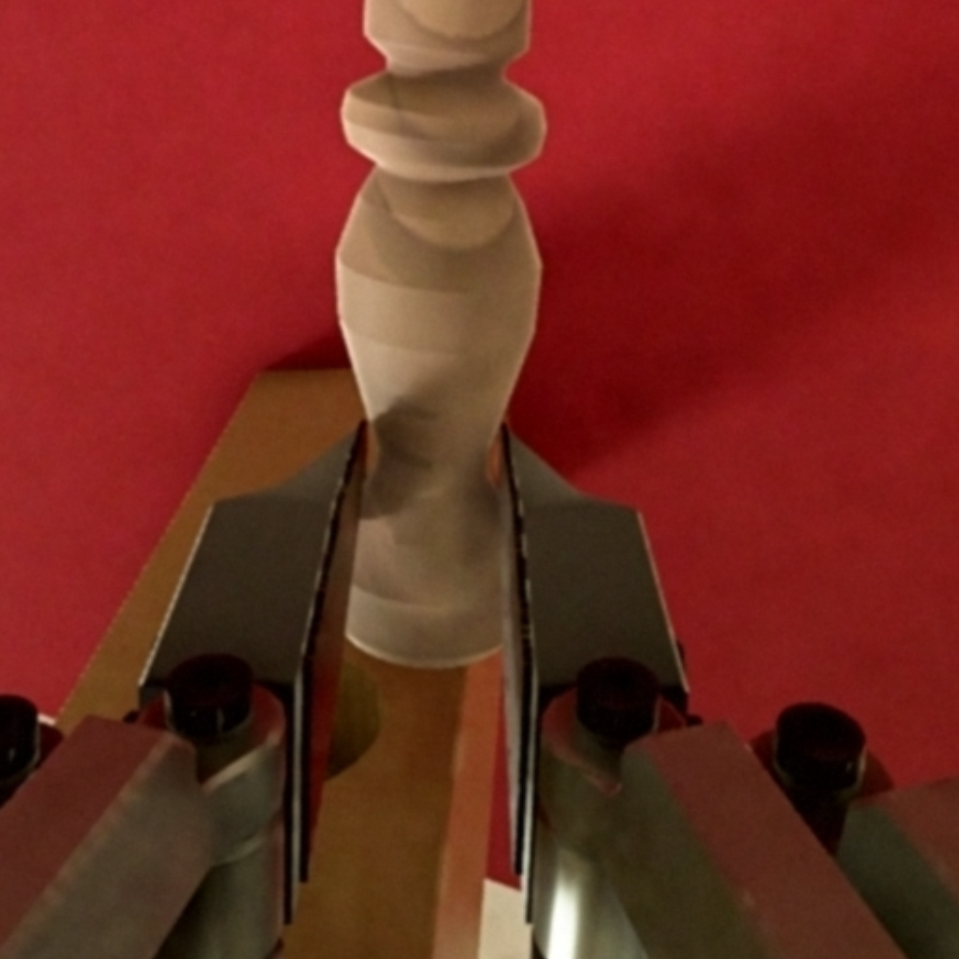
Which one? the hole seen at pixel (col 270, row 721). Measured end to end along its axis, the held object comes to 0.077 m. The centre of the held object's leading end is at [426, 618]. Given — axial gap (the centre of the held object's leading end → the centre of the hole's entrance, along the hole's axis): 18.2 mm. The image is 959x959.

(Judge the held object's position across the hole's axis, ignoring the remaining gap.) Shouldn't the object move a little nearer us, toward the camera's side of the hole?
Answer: No
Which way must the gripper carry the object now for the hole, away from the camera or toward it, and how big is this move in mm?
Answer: Away from the camera, 11.3 mm.
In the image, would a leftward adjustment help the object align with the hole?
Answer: Yes
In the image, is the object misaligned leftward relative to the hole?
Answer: No
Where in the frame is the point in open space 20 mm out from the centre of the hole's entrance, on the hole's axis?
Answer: [255, 577]
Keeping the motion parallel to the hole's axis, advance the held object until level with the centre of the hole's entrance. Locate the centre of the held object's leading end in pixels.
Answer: [436, 754]
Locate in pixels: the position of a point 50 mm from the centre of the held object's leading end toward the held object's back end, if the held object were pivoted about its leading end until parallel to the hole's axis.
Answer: [395, 210]
